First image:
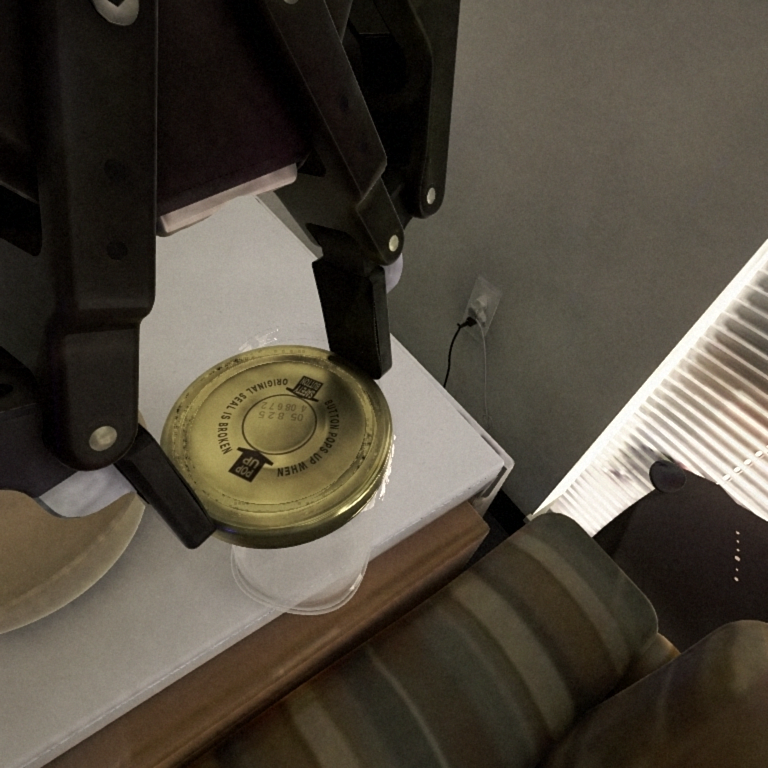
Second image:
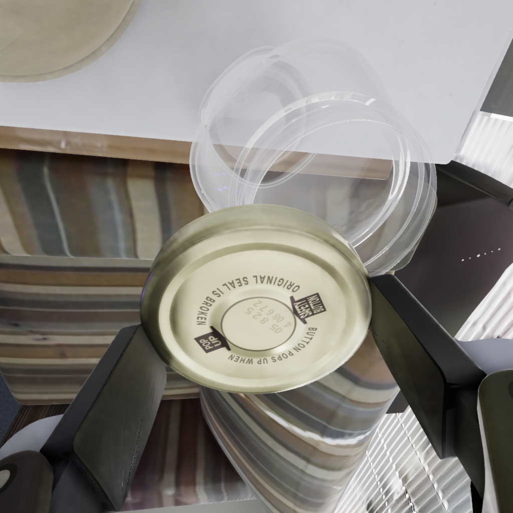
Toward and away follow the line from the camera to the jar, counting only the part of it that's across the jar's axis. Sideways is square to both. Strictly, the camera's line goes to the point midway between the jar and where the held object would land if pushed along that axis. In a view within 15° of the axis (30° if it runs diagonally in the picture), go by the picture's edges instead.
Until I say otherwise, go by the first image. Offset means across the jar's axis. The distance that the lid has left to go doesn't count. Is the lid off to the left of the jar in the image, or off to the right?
It's off to the left.

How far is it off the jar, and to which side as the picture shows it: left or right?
7.8 mm to the left

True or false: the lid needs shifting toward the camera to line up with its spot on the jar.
False

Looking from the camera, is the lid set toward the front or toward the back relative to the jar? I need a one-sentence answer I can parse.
It is set toward the front.

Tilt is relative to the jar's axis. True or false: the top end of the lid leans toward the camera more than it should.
True

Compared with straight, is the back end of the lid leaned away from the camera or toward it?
Toward the camera

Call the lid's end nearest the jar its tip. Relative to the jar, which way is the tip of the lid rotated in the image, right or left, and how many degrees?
Right, 5 degrees

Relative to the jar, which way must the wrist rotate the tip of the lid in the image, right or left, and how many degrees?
Left, 5 degrees
